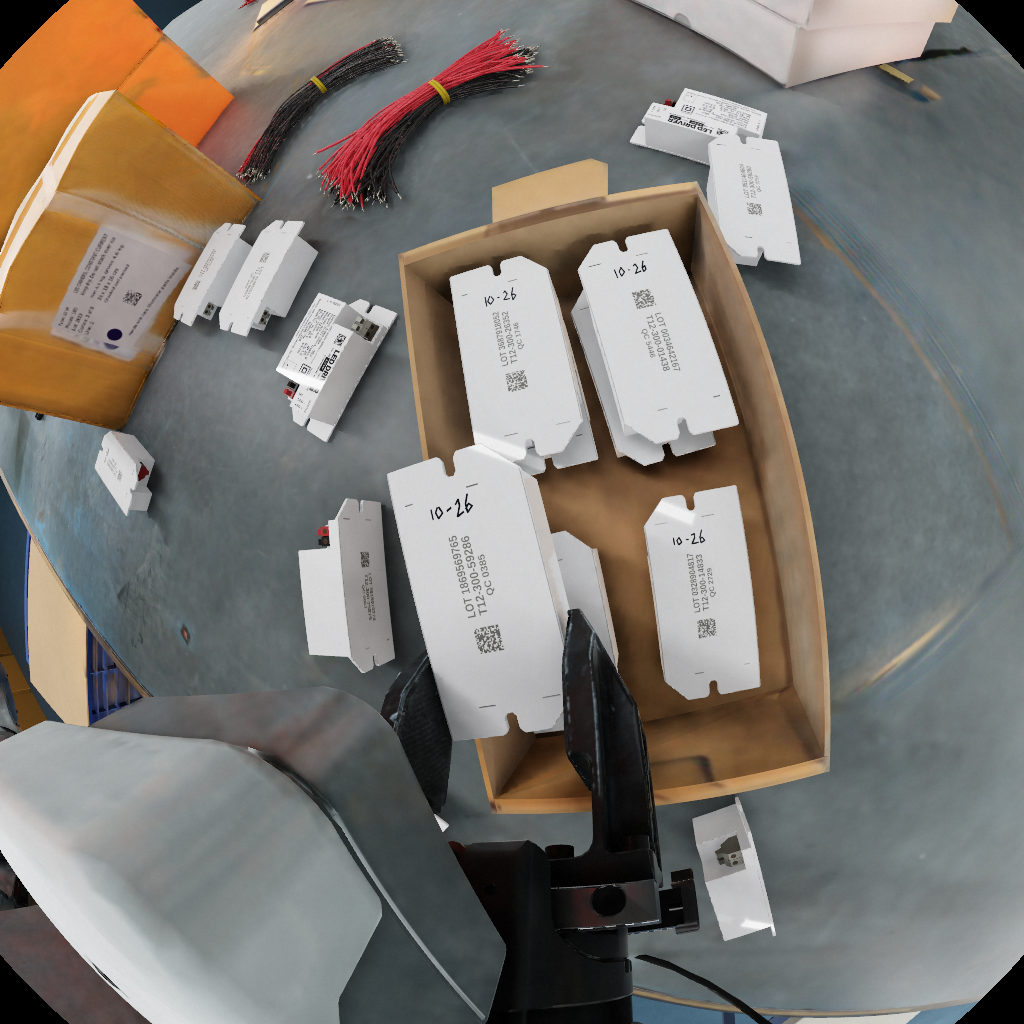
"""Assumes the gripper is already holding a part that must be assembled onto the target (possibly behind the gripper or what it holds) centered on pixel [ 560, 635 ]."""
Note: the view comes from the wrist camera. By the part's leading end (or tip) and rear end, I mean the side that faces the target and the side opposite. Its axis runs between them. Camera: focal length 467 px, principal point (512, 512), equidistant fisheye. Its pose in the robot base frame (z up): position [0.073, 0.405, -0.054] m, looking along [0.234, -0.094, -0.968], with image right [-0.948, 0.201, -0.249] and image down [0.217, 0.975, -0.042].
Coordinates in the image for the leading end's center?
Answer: (502, 586)
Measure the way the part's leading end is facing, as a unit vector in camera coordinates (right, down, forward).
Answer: [0.24, 0.05, 0.97]
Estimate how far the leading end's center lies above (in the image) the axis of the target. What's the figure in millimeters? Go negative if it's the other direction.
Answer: +24.2
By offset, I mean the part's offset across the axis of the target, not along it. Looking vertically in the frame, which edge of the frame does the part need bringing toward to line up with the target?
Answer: The bottom edge
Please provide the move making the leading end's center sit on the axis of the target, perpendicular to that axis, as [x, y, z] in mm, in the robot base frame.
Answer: [-8.5, 26.5, 0.0]
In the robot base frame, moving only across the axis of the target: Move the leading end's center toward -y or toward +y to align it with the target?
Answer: +y
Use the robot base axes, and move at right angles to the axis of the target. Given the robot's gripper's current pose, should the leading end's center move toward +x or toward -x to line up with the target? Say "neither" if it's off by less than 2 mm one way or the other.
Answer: -x
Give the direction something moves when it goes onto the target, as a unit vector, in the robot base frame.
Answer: [0.00, 0.00, -1.00]
